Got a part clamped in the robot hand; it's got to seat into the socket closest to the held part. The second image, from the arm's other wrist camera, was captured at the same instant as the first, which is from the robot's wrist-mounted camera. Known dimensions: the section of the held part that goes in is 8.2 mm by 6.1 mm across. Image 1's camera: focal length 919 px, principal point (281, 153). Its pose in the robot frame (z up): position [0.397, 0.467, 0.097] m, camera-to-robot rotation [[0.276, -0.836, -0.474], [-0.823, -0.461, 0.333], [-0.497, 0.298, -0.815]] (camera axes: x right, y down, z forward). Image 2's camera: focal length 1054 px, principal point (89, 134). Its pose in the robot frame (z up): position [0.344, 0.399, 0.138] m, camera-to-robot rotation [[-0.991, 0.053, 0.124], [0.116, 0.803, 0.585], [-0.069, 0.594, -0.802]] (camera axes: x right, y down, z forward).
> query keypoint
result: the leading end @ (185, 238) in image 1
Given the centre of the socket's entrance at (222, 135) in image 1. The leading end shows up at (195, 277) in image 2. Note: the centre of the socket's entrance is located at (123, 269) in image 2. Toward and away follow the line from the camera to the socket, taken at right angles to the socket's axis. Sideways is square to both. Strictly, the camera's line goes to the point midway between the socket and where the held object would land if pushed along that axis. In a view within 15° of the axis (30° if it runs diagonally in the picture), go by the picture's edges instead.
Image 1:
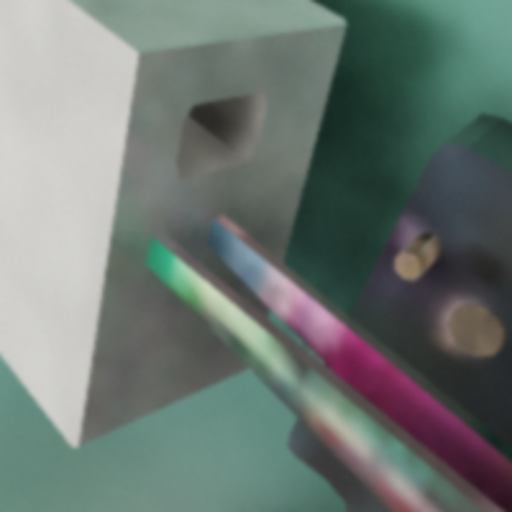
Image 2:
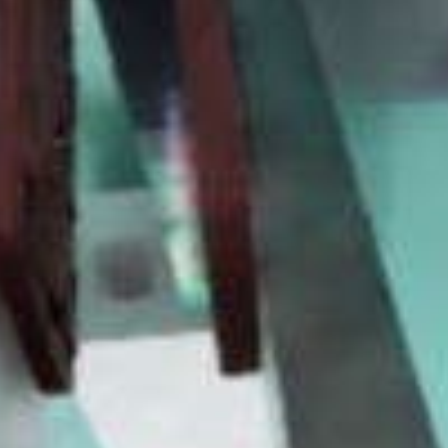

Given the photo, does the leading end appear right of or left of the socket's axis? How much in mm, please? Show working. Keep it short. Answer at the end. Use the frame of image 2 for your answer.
Leading end at (195, 277), socket at (123, 269)
Gap along the axis ≈ 0.9 mm
Pushed straight in, it lands at (196, 280)
Its miss has a component of 67.8 px right
Scale that way ≈ 7.33 px/mm
Offset = 67.8 / 7.33 = 9.2 mm
So: Right, 9.2 mm

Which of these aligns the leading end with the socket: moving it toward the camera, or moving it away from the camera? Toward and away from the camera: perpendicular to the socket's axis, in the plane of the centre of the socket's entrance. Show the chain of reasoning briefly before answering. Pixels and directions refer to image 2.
Image 2: leading end at (195, 277), socket at (123, 269)
Image 1: leading end at (185, 238), socket at (222, 135)
Let g be the gap along the axis, d the offset away from image 2's camera, and s the offset to the right in image 2
s ≈ 9.3 mm
In image 2 it looks -3.9 mm out along the axis: 0.51 g + 0.86 d - 0.05 s = -3.9
In image 1 it looks 3.1 mm out along the axis: 0.78 g + 0.43 d + 0.46 s = 3.1
Solving: g = 1.0 mm, d = -4.6 mm
So: Away

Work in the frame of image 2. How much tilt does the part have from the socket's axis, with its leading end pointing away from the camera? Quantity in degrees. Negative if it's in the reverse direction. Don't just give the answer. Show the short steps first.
Leading end at (195, 277)
50 mm back along its center line: (144, 22)
If it were straight, that would be at (143, 27)
The difference has a component of 4.8 px away from the camera
At about 7.56 px/mm, that's 4.8 / 7.56 = 0.6 mm
Its back end leans asin(0.6 / 50) = 1° that way, so its leading end points toward the camera
So: -1

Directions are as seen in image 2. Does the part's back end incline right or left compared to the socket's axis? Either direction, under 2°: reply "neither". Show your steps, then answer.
Leading end at (195, 277)
50 mm back along its center line: (144, 22)
If it were straight, that would be at (143, 27)
The difference has a component of 2.2 px right
At about 10.32 px/mm, that's 2.2 / 10.32 = 0.2 mm
Its back end leans asin(0.2 / 50) = 0° that way
So: neither

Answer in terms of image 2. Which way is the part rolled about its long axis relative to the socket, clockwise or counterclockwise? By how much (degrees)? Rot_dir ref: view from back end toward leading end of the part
0°
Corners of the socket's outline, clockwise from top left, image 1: (186, 106), (270, 90), (254, 160), (172, 182)
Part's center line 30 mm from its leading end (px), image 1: (432, 459)
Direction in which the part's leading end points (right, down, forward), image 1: [-0.66, -0.49, 0.57]
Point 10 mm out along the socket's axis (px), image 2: (111, 231)
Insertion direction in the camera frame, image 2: [0.18, 0.59, 0.79]
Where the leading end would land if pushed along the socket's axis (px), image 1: (179, 233)
